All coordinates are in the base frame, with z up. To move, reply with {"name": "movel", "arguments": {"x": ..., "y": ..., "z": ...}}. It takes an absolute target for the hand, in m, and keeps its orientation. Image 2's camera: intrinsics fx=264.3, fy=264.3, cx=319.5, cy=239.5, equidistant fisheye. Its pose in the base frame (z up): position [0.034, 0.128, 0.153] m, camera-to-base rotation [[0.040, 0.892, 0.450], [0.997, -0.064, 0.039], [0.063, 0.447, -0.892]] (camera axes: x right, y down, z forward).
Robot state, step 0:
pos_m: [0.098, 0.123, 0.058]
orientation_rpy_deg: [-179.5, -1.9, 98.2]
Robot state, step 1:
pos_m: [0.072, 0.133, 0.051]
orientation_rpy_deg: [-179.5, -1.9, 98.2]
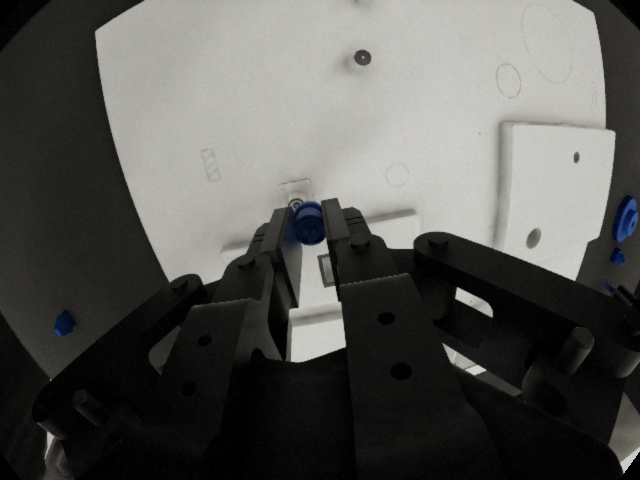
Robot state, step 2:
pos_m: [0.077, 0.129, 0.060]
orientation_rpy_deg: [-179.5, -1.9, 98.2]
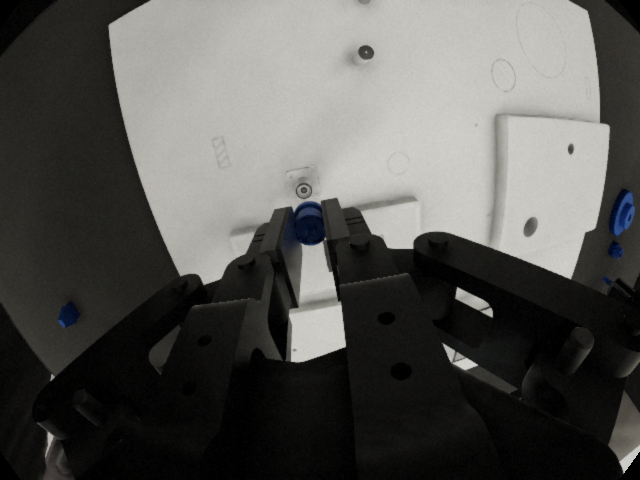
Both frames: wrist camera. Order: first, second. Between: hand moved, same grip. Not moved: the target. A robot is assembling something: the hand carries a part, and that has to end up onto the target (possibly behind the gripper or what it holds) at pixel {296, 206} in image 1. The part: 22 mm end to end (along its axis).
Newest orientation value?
[-179.5, -1.9, 98.2]
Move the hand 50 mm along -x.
{"name": "movel", "arguments": {"x": 0.027, "y": 0.129, "z": 0.060}}
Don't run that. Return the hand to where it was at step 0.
{"name": "movel", "arguments": {"x": 0.098, "y": 0.123, "z": 0.058}}
